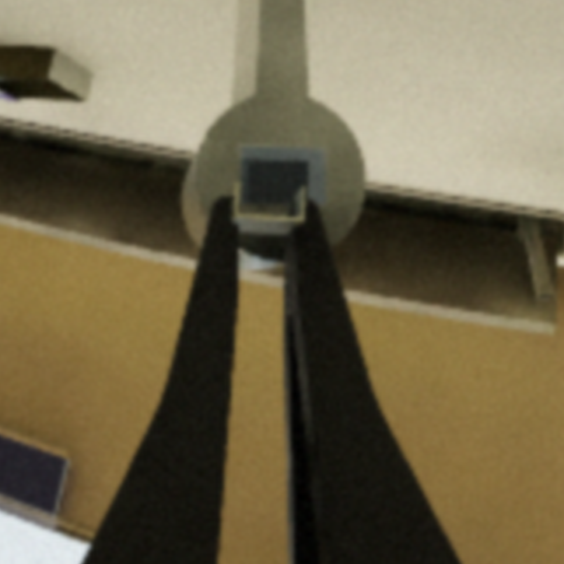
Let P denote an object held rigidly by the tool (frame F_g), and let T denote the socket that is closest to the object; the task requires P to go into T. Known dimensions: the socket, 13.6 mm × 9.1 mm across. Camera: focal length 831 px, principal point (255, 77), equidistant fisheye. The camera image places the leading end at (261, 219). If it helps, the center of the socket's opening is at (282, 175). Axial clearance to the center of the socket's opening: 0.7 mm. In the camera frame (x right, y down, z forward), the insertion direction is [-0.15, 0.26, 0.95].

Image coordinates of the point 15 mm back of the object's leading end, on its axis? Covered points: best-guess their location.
(266, 209)

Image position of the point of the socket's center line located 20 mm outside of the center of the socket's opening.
(309, 154)

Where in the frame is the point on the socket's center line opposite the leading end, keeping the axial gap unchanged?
(283, 175)

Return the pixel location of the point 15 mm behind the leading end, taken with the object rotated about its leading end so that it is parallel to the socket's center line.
(277, 209)

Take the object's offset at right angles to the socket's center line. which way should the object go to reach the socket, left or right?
right

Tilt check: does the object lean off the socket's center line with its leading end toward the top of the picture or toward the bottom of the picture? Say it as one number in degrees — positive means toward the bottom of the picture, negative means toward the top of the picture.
0

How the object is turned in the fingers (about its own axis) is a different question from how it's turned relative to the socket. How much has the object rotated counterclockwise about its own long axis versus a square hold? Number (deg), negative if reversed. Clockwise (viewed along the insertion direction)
-2

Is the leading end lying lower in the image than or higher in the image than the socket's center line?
lower

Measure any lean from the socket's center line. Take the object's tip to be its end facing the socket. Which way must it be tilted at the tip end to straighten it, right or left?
left

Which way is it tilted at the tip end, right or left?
right
